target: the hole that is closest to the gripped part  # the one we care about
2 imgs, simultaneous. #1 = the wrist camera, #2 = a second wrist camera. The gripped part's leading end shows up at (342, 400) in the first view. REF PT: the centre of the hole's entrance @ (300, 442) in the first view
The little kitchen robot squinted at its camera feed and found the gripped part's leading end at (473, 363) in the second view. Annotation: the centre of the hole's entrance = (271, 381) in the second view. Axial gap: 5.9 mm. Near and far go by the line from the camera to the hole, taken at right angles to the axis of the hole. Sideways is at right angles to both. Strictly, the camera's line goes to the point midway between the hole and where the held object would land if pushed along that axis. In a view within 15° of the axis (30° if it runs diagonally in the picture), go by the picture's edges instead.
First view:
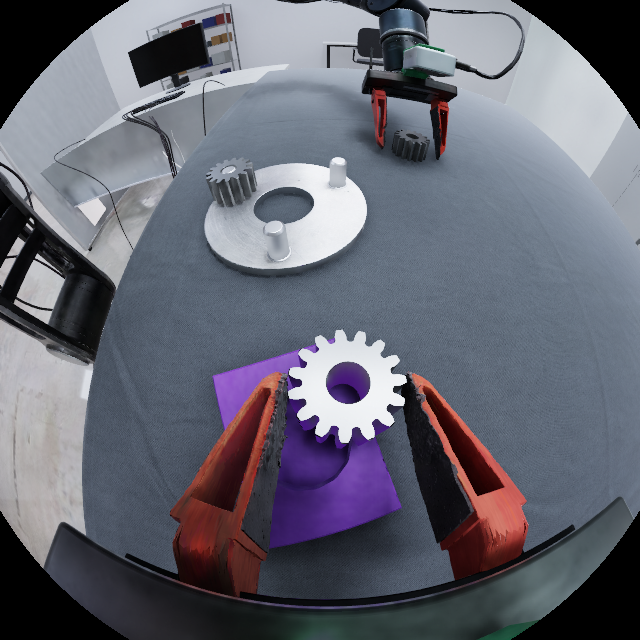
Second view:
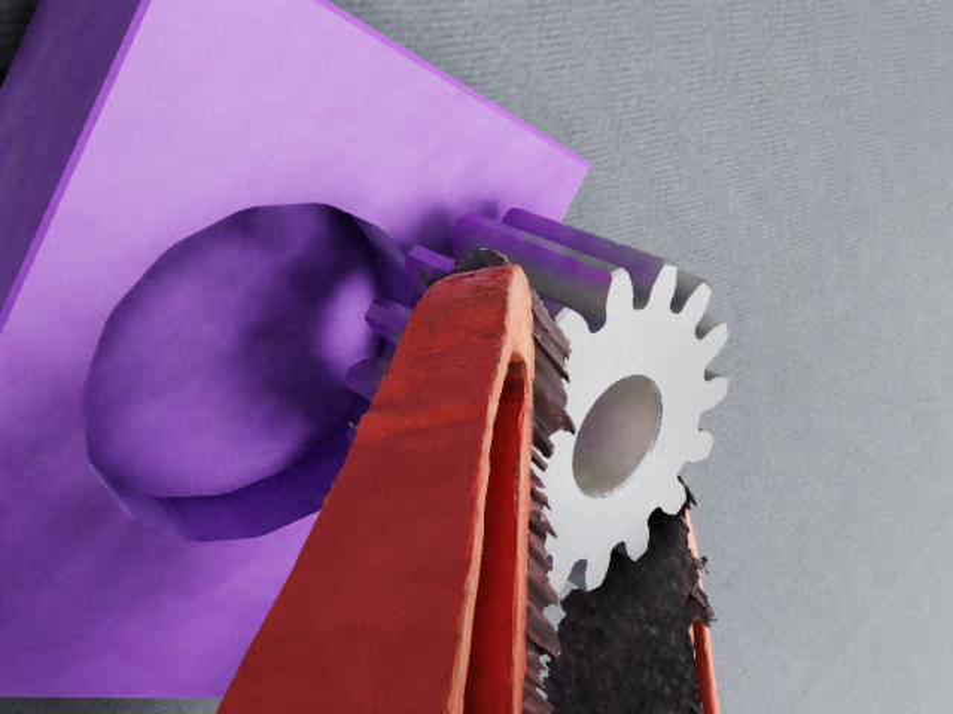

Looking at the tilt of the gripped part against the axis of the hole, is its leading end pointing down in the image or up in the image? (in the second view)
Down
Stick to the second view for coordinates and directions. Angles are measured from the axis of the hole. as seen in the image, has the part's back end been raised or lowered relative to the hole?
it's been raised.
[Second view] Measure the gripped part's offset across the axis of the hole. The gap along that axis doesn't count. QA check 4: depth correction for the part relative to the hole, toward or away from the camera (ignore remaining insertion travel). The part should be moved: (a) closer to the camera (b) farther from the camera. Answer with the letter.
a
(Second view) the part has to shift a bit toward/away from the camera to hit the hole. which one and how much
toward, 19.2 mm
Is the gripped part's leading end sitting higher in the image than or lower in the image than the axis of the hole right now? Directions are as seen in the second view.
Higher
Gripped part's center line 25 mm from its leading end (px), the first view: (348, 382)
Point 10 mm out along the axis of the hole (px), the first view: (298, 443)
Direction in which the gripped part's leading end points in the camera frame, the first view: [0.01, 0.53, 0.85]
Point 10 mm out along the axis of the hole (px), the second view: (310, 419)
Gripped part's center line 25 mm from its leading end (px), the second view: (614, 435)
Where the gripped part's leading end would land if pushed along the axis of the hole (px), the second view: (448, 344)
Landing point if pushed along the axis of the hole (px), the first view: (341, 401)
